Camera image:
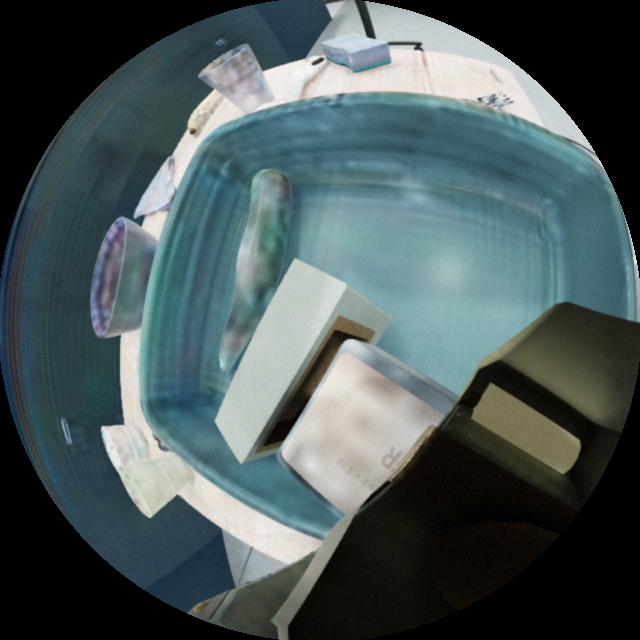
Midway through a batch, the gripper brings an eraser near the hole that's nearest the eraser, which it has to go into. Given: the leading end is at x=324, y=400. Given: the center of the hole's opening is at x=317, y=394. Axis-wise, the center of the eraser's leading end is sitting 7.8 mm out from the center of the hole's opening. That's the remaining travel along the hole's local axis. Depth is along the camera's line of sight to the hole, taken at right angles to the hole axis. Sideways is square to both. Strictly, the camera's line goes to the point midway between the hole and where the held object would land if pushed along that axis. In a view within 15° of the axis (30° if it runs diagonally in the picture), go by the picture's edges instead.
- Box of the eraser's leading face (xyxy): [274, 336, 371, 455]
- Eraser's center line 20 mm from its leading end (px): x=360, y=428
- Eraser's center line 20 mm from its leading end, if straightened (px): x=358, y=431
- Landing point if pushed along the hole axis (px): x=313, y=390

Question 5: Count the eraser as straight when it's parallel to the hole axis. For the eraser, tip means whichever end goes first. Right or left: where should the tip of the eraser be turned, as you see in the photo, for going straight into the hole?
right

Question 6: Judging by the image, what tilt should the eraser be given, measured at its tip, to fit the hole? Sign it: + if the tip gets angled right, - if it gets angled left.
4°

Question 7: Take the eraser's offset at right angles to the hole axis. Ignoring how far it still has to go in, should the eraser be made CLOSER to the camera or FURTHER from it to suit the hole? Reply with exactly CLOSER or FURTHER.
FURTHER

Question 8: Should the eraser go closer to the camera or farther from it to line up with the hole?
Farther

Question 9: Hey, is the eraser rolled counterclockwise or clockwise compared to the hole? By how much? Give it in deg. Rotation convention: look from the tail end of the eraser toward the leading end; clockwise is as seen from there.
1° clockwise

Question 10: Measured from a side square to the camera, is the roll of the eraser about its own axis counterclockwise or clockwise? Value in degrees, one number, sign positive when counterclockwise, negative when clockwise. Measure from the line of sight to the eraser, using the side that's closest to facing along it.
+24
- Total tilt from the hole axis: 4°
